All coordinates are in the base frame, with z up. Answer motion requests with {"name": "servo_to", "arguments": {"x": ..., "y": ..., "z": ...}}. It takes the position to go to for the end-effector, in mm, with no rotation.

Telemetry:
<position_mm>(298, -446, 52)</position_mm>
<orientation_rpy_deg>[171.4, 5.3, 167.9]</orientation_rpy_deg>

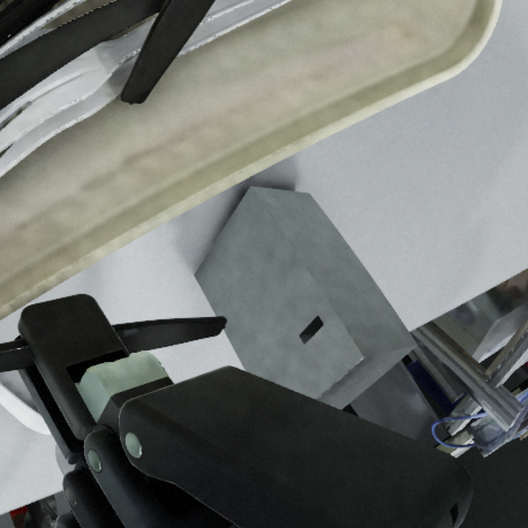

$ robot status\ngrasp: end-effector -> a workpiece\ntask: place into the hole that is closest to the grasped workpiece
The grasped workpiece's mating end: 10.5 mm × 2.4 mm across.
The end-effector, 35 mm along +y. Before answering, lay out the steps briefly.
Now at (298, -446, 52)
Move by (0, 35, 0)
x: 298 + 0 = 298
y: -446 + 35 = -411
z: 52 + 0 = 52
Answer: {"name": "servo_to", "arguments": {"x": 298, "y": -411, "z": 52}}
